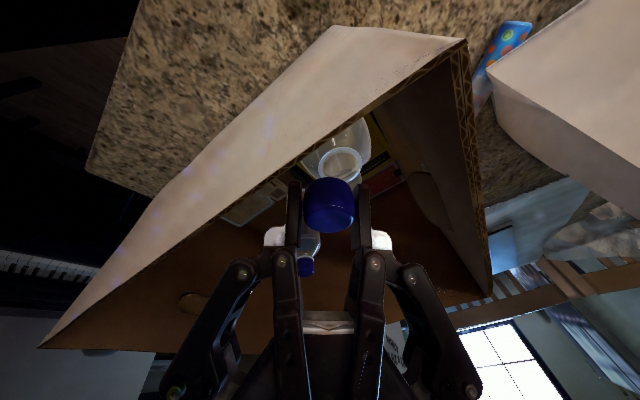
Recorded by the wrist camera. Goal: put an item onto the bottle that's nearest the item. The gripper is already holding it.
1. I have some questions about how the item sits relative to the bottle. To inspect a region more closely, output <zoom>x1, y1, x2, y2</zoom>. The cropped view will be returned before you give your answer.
<zoom>270, 140, 390, 260</zoom>
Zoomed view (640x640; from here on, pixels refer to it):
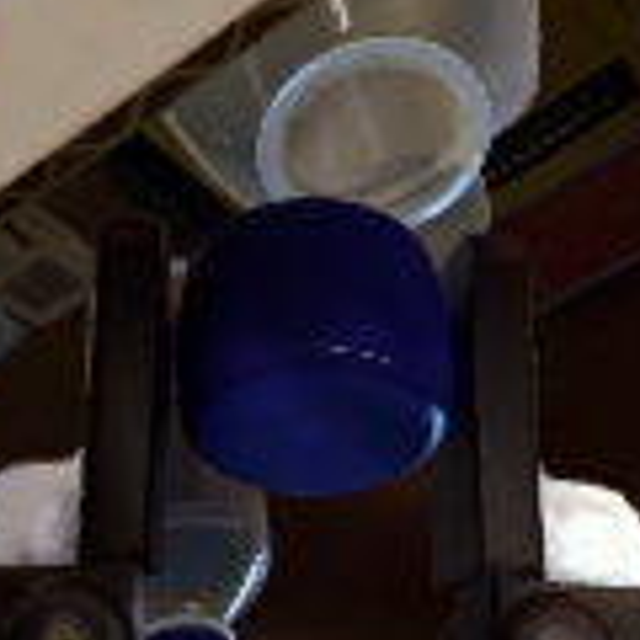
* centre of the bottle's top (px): [402, 230]
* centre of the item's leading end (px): [309, 282]
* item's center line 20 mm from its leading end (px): [314, 421]
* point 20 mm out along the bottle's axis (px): [439, 343]
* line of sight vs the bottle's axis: 42°
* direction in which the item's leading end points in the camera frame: [0.00, -0.78, 0.62]
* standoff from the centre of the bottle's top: 0.008 m
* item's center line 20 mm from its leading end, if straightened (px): [337, 407]
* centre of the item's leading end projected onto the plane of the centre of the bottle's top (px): [301, 242]
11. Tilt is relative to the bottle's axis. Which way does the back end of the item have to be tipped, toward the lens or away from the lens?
Toward the lens
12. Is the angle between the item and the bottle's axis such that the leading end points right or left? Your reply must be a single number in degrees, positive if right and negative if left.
8
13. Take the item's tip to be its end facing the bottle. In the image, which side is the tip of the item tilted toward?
Right
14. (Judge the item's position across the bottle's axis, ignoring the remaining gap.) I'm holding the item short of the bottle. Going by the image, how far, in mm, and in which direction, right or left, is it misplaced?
13 mm, left
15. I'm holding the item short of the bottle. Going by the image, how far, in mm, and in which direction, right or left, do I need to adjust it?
13 mm, right
